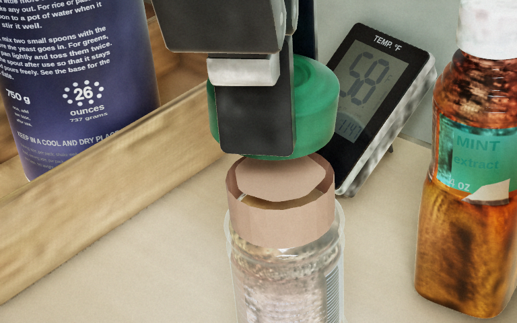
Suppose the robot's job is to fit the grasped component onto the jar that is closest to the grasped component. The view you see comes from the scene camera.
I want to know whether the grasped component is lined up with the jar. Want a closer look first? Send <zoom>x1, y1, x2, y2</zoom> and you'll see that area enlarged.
<zoom>190, 80, 360, 250</zoom>
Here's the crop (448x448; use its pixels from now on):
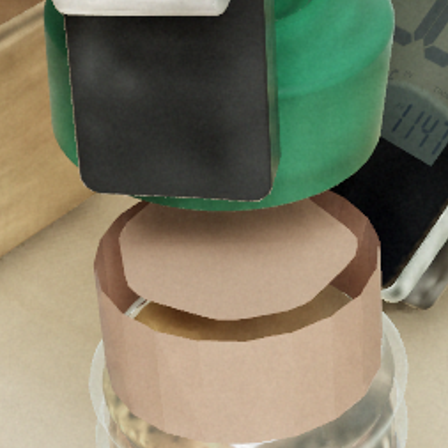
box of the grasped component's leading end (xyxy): [51, 36, 380, 213]
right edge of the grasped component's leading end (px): (380, 118)
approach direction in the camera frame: [0.08, 0.82, 0.57]
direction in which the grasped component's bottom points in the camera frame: [-0.01, 0.82, 0.57]
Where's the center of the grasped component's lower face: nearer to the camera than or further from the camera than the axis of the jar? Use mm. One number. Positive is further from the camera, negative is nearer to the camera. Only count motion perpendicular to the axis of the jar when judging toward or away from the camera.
6
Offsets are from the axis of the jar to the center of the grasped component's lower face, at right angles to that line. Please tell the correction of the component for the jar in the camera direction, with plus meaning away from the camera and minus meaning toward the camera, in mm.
-6 mm
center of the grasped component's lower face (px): (216, 118)
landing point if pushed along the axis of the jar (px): (223, 218)
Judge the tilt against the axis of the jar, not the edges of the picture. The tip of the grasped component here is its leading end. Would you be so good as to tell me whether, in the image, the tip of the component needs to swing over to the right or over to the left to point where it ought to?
It needs to swing 5° over to the right.
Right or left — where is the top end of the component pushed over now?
It is pushed over to the right.
